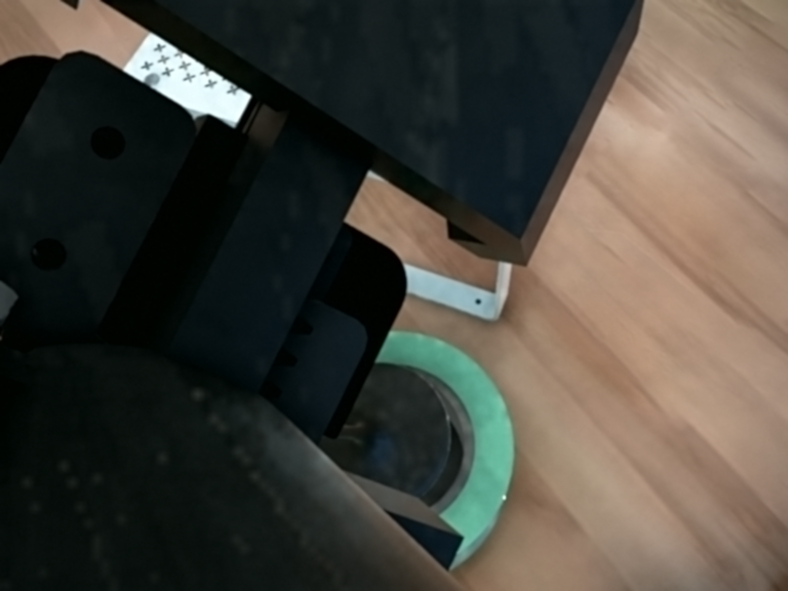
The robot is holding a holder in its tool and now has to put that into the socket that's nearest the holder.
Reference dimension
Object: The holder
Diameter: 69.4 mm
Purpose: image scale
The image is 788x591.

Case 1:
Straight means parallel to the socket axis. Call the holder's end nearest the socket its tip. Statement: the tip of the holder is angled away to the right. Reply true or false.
true

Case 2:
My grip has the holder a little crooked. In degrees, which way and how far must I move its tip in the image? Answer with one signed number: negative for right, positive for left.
11.0°

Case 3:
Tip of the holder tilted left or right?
Right

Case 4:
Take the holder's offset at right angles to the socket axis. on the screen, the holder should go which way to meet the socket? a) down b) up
a

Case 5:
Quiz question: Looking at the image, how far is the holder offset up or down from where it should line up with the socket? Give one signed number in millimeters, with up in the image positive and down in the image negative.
+1 mm

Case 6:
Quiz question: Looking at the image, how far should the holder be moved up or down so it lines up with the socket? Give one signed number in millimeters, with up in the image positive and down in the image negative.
-1 mm

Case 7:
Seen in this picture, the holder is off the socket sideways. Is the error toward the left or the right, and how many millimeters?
Toward the left, 4 mm

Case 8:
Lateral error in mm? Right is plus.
-4 mm

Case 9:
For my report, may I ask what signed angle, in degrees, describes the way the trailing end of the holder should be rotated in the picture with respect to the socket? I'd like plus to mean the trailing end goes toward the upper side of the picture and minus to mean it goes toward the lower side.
+12.6°

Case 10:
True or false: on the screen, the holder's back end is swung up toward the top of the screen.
False
